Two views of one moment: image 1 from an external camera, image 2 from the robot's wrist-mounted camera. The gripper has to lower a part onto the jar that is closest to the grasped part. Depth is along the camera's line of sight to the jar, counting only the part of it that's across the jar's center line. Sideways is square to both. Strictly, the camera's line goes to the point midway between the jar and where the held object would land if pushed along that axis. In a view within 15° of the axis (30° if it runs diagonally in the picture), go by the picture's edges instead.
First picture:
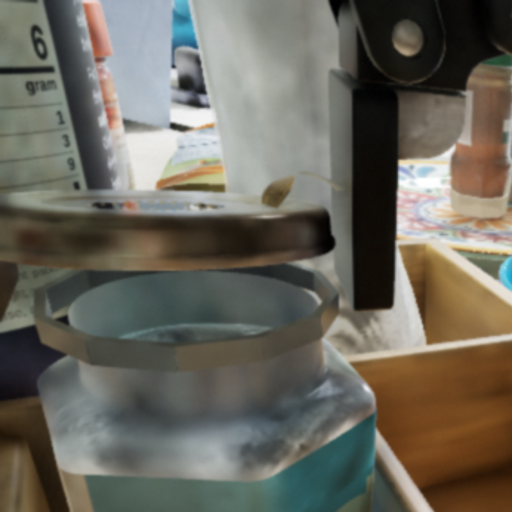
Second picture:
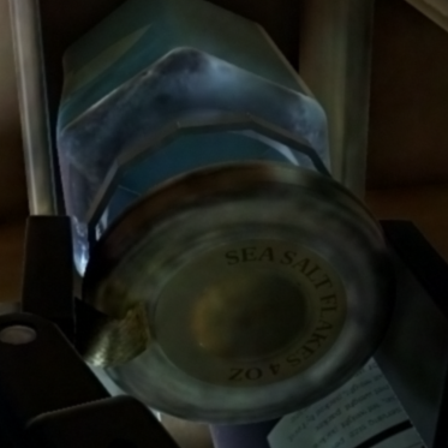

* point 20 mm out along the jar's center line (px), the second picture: (242, 309)
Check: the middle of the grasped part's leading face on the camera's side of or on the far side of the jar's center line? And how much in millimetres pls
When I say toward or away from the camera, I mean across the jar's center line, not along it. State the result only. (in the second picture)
far side, 5.3 mm
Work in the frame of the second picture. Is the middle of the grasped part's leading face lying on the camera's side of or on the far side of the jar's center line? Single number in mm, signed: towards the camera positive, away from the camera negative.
-5.3
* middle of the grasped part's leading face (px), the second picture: (236, 289)
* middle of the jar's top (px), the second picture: (218, 245)
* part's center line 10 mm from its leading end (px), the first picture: (164, 180)
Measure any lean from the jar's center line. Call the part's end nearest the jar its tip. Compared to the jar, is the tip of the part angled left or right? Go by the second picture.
Right.
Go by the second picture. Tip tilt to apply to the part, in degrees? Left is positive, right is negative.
+4°
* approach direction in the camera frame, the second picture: [-0.09, -0.38, 0.92]
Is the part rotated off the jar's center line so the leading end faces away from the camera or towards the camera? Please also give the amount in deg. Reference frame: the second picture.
towards, 8°
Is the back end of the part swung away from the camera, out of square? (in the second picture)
Yes
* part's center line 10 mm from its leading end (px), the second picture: (246, 331)
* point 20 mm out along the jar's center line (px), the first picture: (175, 162)
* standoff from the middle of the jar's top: 6.1 mm
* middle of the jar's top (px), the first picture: (196, 291)
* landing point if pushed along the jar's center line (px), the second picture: (229, 270)
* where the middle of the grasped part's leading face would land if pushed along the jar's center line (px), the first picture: (181, 281)
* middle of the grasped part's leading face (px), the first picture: (174, 245)
